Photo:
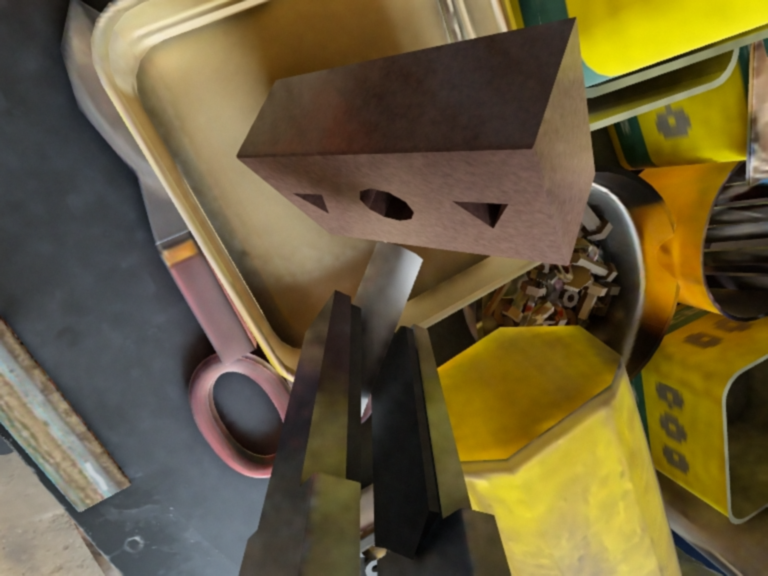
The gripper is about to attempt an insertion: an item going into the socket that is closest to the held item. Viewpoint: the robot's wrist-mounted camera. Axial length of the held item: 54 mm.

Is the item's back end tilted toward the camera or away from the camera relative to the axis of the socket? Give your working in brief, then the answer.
If it were straight, the item would be seen about 72° from end-on
It's seen about 77° from end-on
Its back end leans 77 - 72 = 5° away from the camera, so its leading end points toward the camera
So: Away
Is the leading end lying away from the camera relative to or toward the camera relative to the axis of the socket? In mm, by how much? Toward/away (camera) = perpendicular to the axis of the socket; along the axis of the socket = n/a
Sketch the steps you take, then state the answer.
Leading end at (399, 252), socket at (386, 205)
Gap along the axis ≈ 10.6 mm
Pushed straight in, it lands at (414, 215)
Its miss has a component of 1.8 px toward the camera
Scale that way ≈ 1.62 px/mm
Offset = 1.8 / 1.62 = 1.1 mm
So: Toward, 1.1 mm
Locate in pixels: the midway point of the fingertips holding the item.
(366, 334)
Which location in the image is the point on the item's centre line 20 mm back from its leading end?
(369, 328)
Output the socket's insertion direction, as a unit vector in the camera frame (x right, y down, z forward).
[0.36, -0.91, 0.22]
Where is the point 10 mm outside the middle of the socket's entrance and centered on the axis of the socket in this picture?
(371, 240)
